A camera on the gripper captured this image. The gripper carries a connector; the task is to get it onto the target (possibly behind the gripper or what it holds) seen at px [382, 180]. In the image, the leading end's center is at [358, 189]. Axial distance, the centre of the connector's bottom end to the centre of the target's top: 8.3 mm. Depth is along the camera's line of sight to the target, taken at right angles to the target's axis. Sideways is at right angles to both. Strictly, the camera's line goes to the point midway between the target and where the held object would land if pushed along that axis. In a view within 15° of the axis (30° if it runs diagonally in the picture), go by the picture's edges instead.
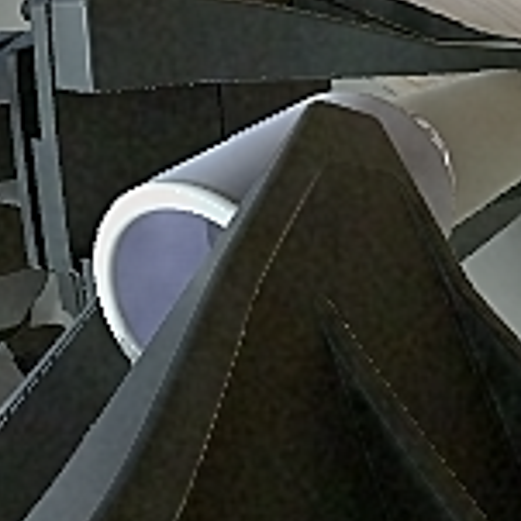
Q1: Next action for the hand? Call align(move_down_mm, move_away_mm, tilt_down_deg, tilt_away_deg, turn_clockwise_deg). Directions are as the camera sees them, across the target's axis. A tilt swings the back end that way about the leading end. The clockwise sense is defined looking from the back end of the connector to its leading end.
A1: align(0.3, 0.3, -9, 1, 0)
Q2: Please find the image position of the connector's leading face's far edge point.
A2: [284, 222]
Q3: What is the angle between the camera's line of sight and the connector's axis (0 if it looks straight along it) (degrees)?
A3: 33.8 degrees
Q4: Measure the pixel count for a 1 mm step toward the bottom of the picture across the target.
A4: 5.8
